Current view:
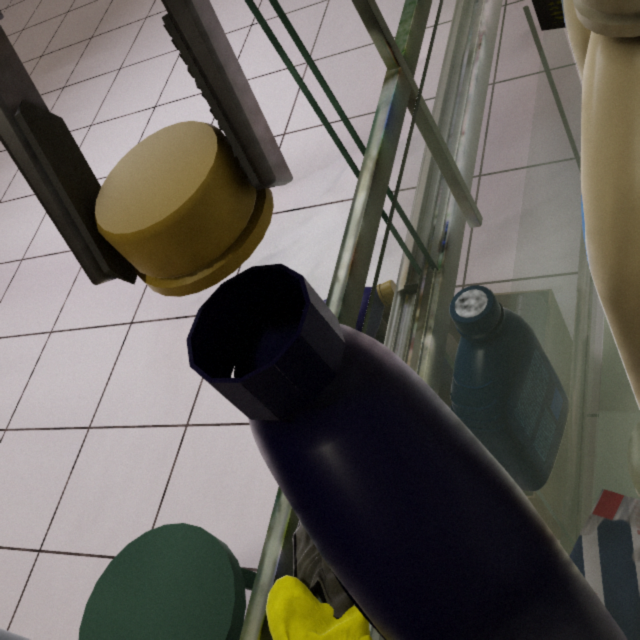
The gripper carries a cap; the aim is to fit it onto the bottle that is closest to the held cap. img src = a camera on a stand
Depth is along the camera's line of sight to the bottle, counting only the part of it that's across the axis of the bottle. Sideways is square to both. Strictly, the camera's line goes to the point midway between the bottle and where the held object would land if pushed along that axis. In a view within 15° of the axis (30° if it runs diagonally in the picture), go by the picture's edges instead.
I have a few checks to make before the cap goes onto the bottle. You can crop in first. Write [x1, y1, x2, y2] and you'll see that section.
[50, 100, 440, 490]
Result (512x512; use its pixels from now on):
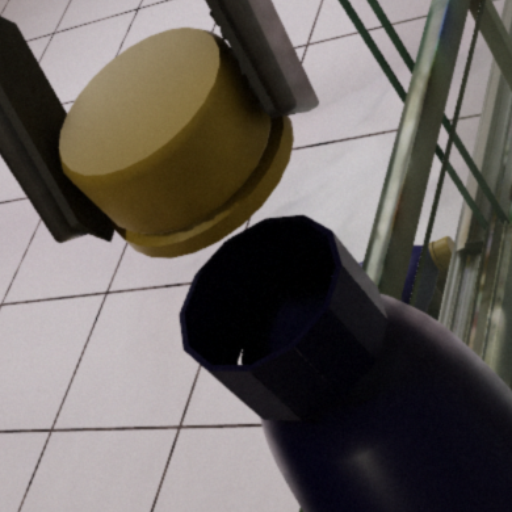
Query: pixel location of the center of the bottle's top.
[257, 290]
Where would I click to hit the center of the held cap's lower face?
[204, 173]
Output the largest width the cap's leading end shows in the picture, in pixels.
206 px
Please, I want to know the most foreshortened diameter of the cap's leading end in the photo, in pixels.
118 px
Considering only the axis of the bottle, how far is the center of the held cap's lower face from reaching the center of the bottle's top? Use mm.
11.2 mm
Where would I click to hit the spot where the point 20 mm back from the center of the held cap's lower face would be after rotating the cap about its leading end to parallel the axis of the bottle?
[150, 114]
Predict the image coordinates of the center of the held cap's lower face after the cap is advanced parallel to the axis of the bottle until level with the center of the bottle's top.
[231, 204]
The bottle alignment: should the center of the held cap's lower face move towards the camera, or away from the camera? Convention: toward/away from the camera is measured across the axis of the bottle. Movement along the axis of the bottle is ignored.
Towards
